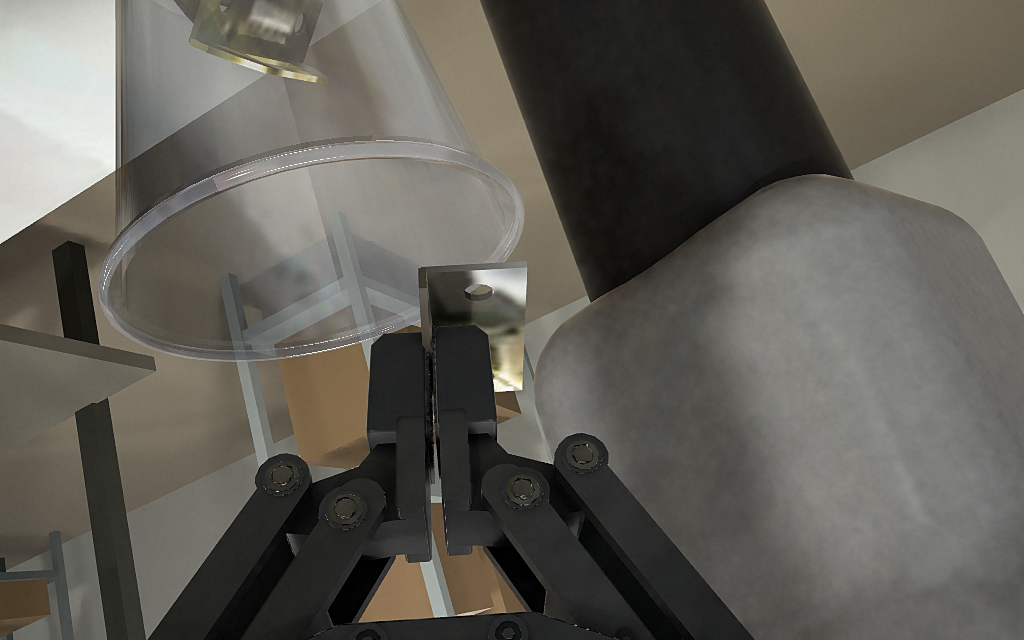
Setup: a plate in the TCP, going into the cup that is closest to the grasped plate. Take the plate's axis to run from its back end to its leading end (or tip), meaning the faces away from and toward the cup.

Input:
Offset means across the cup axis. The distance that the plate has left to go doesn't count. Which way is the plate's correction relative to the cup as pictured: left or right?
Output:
Left
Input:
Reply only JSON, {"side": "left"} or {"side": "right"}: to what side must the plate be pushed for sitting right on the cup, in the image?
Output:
{"side": "left"}
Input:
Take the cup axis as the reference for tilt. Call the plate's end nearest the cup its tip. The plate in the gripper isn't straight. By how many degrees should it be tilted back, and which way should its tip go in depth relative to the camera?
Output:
11°, tip toward the camera
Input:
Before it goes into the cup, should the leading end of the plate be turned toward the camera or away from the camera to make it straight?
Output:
toward
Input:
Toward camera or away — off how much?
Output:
5 mm away from the camera.
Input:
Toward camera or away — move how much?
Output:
5 mm toward the camera.
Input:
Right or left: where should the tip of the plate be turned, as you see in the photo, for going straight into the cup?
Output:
left
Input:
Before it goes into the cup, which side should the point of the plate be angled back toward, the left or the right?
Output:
It should be angled back toward the left.
